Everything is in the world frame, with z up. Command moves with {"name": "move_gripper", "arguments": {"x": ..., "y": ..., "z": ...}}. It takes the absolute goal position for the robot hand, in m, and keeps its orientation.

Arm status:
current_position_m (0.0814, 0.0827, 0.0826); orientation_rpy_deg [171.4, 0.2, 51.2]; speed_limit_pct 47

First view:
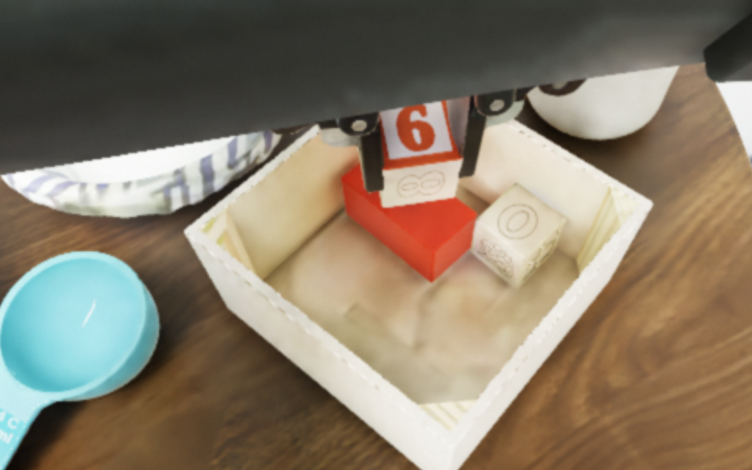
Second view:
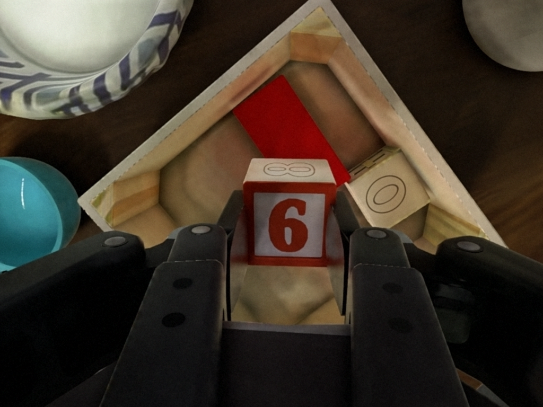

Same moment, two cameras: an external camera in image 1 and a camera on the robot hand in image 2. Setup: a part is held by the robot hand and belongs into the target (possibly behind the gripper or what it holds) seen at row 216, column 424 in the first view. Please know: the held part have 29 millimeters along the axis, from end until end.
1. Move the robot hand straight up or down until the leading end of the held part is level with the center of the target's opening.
{"name": "move_gripper", "arguments": {"x": 0.0814, "y": 0.0827, "z": 0.0734}}
